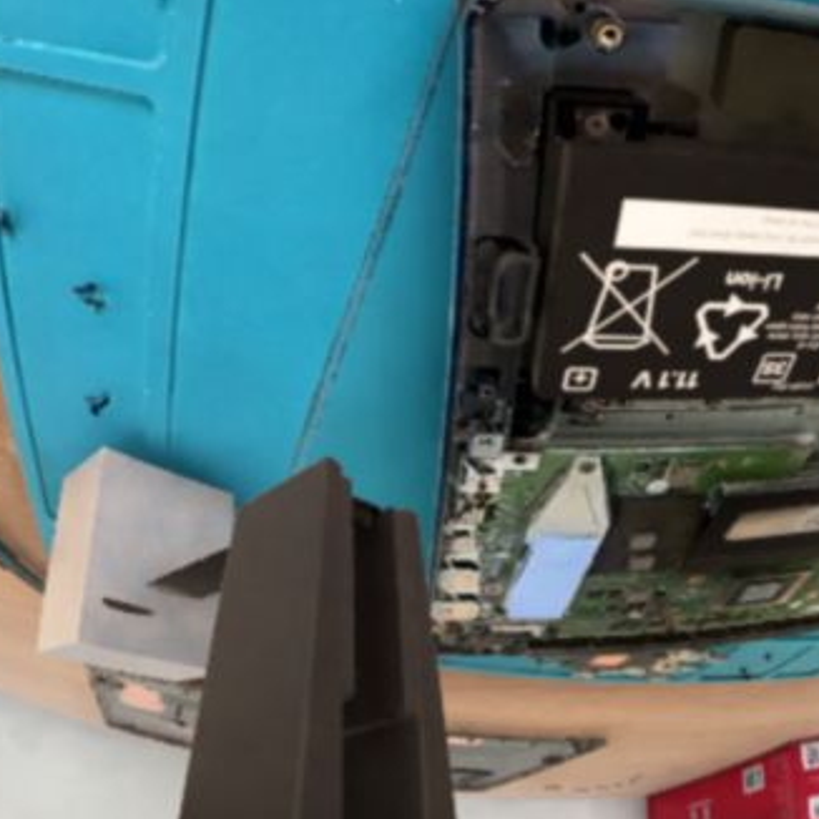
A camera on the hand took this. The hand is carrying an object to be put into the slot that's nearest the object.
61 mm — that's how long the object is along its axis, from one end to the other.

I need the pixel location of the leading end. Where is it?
(170, 593)
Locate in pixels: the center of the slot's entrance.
(129, 608)
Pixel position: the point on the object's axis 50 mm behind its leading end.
(324, 528)
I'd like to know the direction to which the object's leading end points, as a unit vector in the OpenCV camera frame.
[-0.72, 0.54, 0.44]
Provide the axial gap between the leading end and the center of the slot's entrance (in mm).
25.1 mm
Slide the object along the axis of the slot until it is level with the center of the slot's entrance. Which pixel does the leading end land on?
(122, 610)
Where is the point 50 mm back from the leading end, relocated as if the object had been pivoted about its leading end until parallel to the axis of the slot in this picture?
(310, 539)
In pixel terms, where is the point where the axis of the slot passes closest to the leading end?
(177, 591)
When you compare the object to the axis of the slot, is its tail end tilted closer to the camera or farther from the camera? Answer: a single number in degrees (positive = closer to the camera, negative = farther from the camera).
-5.5
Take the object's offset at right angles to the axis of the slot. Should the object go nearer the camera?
No
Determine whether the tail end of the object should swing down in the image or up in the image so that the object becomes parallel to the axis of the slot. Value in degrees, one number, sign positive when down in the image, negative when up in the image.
1.0
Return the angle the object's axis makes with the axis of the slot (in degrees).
5.6 deg
